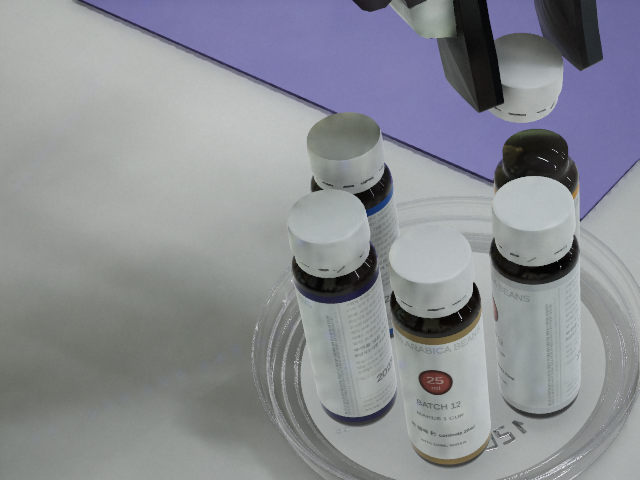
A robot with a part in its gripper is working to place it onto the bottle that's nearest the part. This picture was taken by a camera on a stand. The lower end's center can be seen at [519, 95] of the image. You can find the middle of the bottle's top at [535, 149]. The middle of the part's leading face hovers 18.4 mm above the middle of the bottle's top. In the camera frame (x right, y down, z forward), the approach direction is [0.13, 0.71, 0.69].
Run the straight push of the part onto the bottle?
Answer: No. Swing the part's upper end 5.7° left and 7.6° away from the camera, pivoting on its lower end. Shift the part 4 mm right and 2 mm towards the camera. Then slide it straight on.

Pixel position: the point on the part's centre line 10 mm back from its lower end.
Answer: [522, 69]

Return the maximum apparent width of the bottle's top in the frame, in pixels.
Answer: 66 px

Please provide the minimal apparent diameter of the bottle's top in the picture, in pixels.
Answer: 43 px

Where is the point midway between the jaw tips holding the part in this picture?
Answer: [520, 72]

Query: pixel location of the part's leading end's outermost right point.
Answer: [557, 95]

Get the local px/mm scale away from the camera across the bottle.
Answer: 2.4

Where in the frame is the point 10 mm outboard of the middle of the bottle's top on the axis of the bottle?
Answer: [534, 122]

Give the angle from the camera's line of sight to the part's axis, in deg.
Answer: 43.6°

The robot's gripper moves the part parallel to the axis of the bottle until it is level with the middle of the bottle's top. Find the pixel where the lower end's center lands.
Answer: [521, 146]

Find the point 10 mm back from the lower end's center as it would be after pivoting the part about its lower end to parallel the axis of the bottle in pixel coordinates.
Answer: [518, 65]

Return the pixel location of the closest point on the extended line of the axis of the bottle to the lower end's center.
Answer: [533, 98]

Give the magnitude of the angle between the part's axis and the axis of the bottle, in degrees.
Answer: 9.5°
